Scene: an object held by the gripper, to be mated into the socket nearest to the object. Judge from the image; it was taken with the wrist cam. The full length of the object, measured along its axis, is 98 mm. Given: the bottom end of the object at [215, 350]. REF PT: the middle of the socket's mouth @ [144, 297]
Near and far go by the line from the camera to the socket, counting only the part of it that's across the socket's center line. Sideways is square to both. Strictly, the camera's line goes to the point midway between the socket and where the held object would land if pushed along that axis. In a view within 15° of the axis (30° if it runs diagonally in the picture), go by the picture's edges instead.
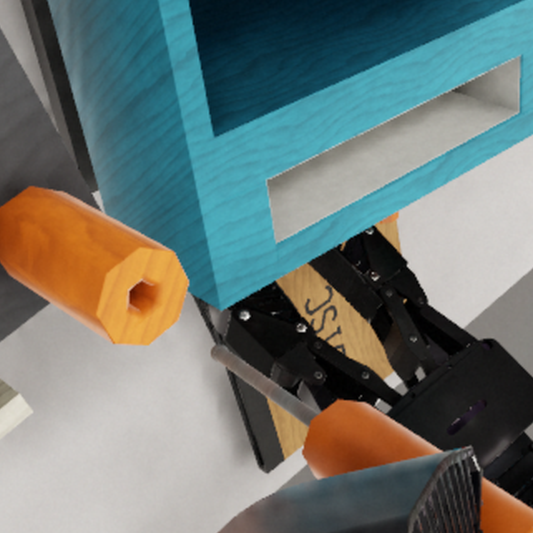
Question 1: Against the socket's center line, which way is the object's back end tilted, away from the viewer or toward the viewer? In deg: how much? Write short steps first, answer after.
Leading end at [215, 350]
50 mm back along its center line: [343, 442]
If it were straight, that would be at [391, 457]
The difference has a component of 40.9 px toward the viewer
At about 3.24 px/mm, that's 40.9 / 3.24 = 12.6 mm
Its back end leans asin(12.6 / 50) = 15° that way, so its leading end points away from the viewer
Final answer: toward, 15 degrees
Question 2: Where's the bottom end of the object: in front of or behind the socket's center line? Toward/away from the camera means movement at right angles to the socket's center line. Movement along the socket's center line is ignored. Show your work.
Leading end at [215, 350], socket at [144, 297]
Gap along the axis ≈ 23.4 mm
Pushed straight in, it lands at [148, 309]
Its miss has a component of 9.5 px away from the viewer
Scale that way ≈ 3.6 px/mm
Offset = 9.5 / 3.6 = 2.6 mm
Final answer: behind
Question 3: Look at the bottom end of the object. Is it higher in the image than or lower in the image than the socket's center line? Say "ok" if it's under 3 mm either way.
ok
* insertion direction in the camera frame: [-0.73, -0.41, 0.55]
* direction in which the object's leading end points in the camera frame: [-0.57, -0.34, 0.74]
